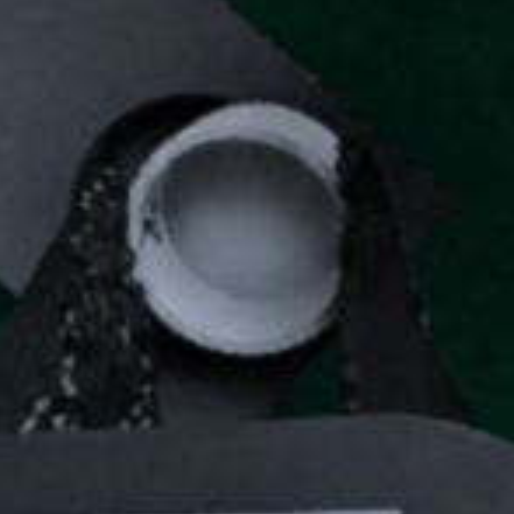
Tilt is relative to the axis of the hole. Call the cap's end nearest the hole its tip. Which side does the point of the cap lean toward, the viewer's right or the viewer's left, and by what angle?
The viewer's right, 11.0°
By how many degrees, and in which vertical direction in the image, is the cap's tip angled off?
17.5° up
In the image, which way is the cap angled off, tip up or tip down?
Tip up
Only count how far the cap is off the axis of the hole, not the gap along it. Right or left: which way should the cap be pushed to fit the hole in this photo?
It should be pushed to the left.
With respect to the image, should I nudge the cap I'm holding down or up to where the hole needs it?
down
